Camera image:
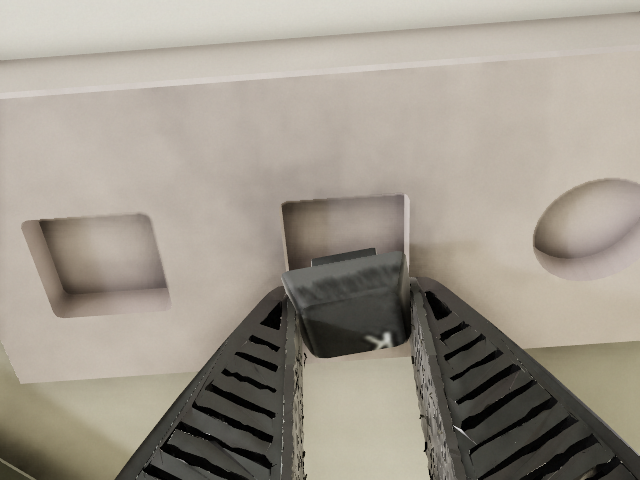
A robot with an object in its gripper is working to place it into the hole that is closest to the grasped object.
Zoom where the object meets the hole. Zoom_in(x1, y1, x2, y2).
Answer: zoom_in(220, 130, 480, 390)
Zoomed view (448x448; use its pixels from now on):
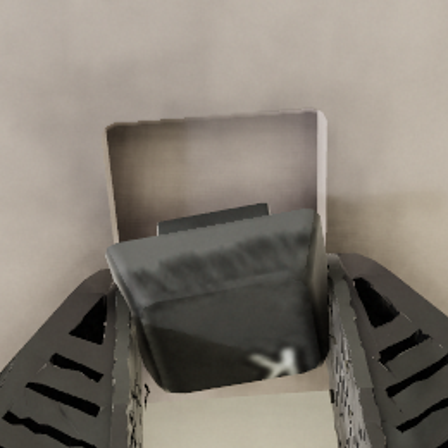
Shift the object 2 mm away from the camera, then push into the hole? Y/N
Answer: No. That move goes the wrong way. Tilt the object's back end 9.0° toward the camera, pivoting on its leading end. Roll it 7.7° clockwise, as seen from its back end. Move the object 2 mm toward the camera. Then push it straight in.
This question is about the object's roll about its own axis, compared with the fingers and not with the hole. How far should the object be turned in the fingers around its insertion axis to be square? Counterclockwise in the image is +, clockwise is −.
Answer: -7.7°
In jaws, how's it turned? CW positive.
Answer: -7.7°
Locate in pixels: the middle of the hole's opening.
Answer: (218, 207)
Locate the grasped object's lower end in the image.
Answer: (221, 249)
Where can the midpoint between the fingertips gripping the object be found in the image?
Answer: (228, 278)
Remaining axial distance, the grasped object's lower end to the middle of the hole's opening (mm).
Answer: 4 mm
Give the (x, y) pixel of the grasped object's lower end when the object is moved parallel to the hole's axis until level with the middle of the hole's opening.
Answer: (218, 224)
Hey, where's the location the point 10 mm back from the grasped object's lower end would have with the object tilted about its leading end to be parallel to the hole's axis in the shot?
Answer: (228, 324)
